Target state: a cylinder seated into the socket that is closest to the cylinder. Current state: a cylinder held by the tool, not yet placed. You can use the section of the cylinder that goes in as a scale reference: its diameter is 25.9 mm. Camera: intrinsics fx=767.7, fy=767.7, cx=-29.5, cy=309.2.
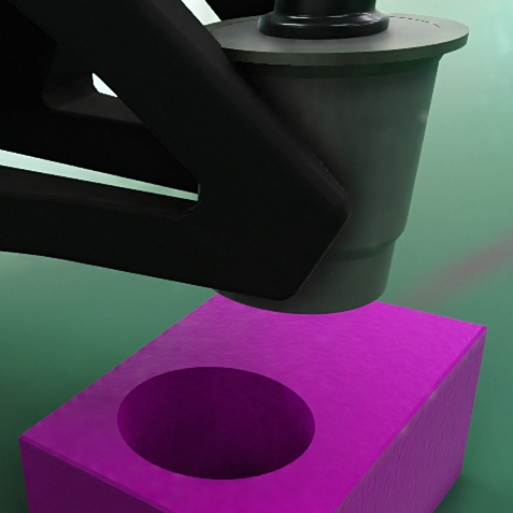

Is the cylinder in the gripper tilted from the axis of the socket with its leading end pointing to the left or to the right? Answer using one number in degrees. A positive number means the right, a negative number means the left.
-4
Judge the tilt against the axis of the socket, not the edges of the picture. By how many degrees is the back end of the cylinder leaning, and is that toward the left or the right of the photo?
4°, toward the right.
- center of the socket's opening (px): (212, 417)
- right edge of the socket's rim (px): (315, 424)
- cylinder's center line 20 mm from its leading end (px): (307, 132)
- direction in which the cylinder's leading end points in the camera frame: [0.07, 0.88, 0.46]
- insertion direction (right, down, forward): [0.14, 0.88, 0.45]
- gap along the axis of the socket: 24.7 mm
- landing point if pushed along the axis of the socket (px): (282, 417)
